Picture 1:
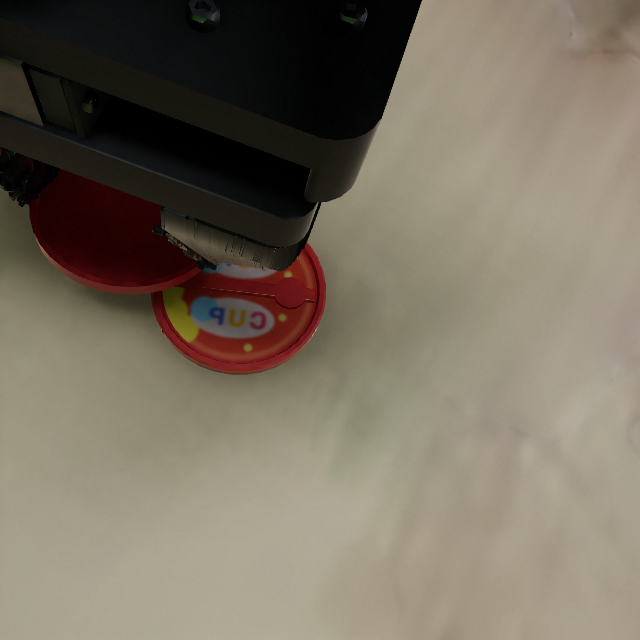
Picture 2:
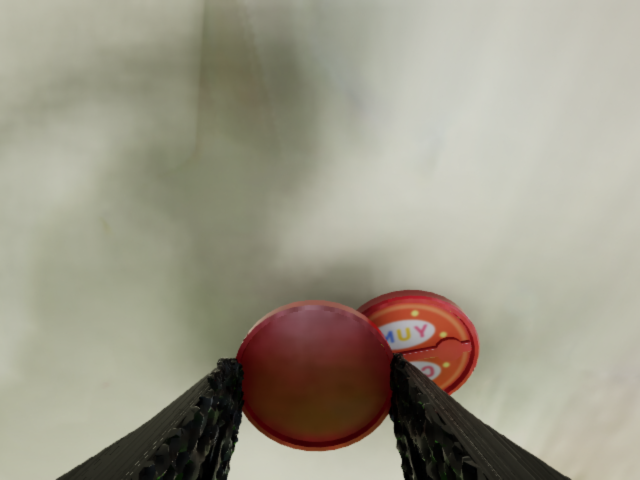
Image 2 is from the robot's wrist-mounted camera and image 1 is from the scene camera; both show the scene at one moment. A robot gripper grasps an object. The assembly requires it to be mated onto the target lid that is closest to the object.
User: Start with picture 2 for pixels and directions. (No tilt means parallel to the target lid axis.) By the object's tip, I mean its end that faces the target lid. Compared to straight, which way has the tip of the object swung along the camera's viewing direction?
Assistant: Away from the camera
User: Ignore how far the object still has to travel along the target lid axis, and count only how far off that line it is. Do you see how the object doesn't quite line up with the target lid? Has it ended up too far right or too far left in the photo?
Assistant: It's ended up too far left.
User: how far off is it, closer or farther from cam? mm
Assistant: closer, 9.0 mm
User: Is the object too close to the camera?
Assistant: Yes.
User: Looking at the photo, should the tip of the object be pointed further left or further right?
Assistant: It should be pointed further right.
